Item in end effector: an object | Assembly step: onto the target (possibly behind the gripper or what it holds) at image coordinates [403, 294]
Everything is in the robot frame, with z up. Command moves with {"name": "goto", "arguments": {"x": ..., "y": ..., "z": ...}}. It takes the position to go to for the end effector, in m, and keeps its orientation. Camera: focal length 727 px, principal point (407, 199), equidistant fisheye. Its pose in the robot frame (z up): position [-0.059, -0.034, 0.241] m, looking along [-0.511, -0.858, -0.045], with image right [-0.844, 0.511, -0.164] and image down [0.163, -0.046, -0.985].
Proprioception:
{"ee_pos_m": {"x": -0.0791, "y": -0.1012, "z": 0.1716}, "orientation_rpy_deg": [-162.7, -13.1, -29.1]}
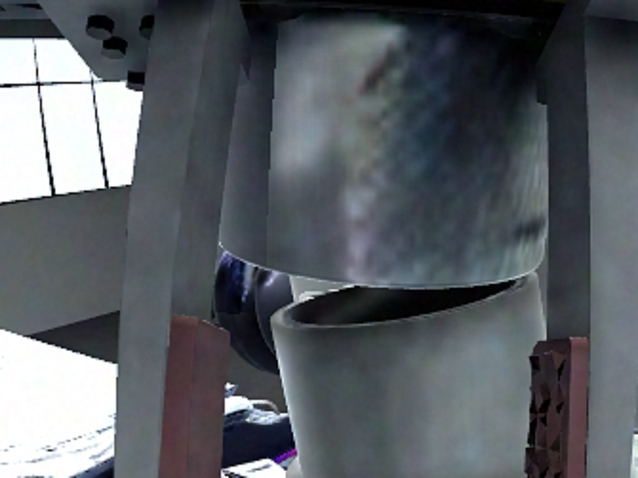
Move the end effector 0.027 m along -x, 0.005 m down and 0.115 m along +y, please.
{"name": "goto", "arguments": {"x": -0.1061, "y": 0.0138, "z": 0.1666}}
